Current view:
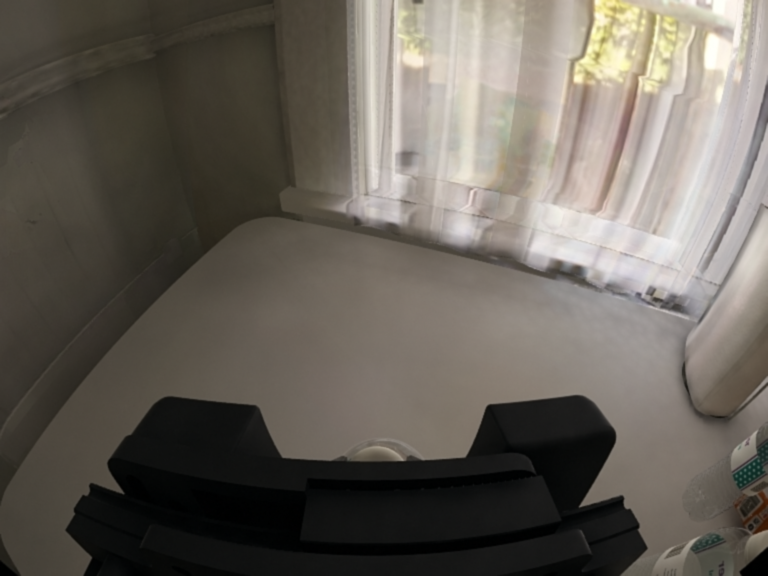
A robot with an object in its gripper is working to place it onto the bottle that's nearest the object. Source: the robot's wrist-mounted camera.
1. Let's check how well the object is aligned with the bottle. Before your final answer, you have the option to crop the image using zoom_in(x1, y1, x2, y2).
zoom_in(320, 400, 460, 540)
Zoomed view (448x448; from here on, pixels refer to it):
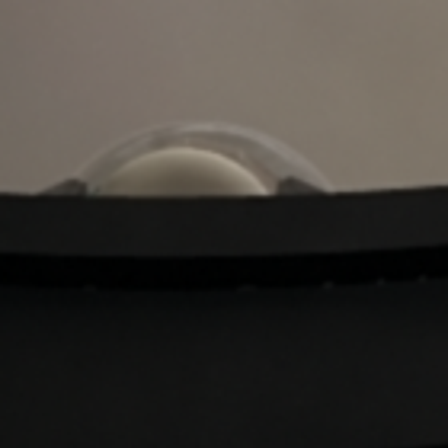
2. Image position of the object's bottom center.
(182, 242)
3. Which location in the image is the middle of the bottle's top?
(197, 201)
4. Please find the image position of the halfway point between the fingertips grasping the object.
(174, 202)
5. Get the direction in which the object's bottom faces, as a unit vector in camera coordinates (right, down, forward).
[-0.02, 0.44, 0.90]
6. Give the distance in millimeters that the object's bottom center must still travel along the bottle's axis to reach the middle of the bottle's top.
8.4 mm
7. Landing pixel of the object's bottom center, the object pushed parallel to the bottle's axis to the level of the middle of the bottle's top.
(182, 259)
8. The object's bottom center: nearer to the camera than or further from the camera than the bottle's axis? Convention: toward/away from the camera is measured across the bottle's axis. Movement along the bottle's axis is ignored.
Nearer
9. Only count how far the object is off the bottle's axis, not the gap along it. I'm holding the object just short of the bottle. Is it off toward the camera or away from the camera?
It's off toward the camera.
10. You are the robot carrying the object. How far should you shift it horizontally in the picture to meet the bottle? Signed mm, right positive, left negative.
+2.4 mm
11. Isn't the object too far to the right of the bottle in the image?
No
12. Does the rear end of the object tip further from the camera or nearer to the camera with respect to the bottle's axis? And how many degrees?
Nearer, 23 deg
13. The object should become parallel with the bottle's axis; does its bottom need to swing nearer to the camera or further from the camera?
Nearer
